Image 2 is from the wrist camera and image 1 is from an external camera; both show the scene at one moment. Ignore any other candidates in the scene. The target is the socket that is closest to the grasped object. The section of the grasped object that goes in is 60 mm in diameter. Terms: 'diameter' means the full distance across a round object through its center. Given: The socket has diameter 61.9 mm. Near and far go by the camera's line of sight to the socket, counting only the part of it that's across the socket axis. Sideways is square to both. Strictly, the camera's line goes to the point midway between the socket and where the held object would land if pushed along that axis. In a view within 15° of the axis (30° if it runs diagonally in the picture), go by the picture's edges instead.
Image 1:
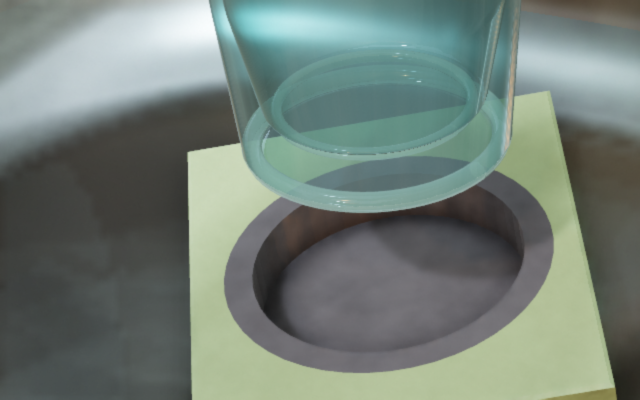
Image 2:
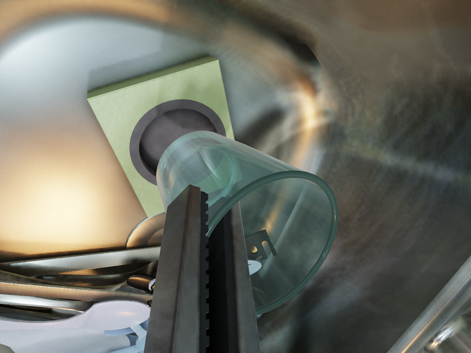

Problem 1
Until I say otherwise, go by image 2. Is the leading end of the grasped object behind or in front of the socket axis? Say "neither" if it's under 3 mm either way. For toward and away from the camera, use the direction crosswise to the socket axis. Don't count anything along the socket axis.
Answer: behind

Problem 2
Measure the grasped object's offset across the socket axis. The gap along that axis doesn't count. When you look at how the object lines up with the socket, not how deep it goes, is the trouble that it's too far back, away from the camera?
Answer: Yes

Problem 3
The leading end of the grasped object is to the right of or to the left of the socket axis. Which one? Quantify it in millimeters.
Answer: right, 2.2 mm

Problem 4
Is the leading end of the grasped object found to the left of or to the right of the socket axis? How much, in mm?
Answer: right, 2.2 mm

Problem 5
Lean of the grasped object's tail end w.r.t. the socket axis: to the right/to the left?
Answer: right

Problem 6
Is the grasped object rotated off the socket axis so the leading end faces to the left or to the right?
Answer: left

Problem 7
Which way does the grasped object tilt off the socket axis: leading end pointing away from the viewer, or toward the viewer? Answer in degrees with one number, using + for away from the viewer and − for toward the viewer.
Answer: 5

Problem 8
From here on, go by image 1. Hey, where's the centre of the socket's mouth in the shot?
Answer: (387, 259)

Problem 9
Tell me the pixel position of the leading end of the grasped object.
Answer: (377, 145)

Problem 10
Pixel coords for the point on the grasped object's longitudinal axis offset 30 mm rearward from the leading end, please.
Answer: (368, 22)

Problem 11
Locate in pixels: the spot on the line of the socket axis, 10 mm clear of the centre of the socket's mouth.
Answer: (380, 224)

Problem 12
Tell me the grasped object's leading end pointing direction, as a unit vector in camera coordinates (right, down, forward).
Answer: [0.08, 0.85, 0.53]

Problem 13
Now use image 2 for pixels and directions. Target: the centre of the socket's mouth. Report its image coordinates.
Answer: (181, 147)

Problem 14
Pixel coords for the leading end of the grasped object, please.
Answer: (198, 171)

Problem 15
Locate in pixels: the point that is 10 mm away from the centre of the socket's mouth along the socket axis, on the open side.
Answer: (184, 153)

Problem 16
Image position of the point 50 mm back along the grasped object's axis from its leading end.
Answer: (230, 205)

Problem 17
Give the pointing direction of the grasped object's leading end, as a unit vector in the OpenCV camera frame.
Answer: [-0.46, -0.38, 0.80]

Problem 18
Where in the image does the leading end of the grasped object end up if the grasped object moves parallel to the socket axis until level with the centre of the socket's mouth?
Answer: (185, 149)

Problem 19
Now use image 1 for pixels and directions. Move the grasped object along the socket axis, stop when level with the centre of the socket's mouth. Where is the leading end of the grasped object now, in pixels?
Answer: (401, 266)

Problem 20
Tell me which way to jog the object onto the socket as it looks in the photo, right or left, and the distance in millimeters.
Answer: Left, 2.6 millimeters

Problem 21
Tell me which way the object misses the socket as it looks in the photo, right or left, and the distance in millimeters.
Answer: Right, 2.6 millimeters
